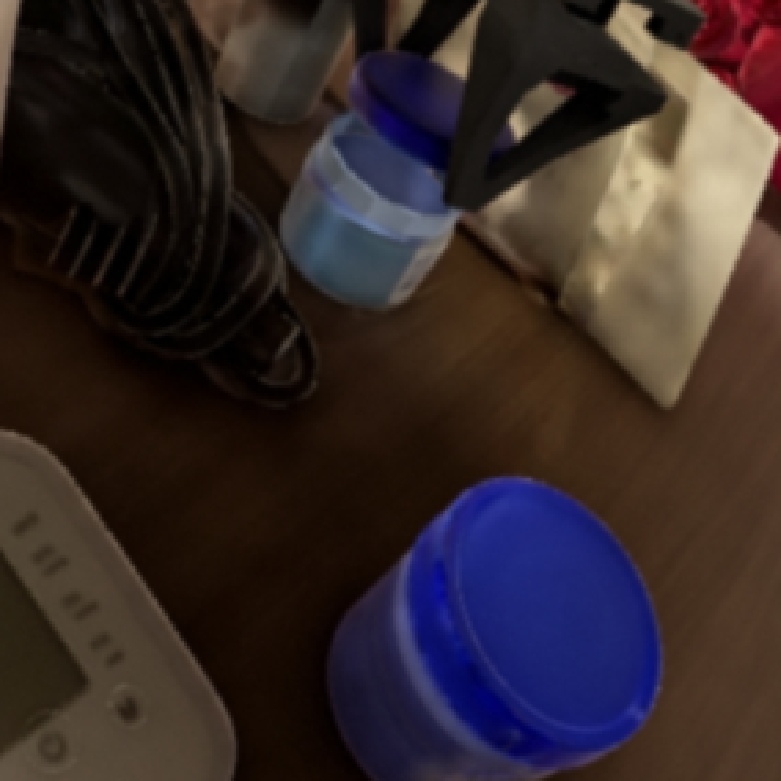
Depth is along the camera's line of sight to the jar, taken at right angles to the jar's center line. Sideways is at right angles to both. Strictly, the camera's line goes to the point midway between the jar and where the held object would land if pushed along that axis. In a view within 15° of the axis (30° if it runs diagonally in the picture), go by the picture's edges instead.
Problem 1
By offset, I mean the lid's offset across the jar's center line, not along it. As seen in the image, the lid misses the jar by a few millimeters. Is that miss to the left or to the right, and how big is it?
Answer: To the right, 2.7 mm
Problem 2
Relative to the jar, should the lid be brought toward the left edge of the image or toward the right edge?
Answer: It should be brought toward the left edge.
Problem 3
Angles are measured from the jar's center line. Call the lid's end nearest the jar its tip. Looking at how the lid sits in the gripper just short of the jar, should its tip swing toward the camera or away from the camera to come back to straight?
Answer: Its tip should swing 5° away from the camera.
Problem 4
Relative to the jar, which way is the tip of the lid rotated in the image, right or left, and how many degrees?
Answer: Right, 4 degrees
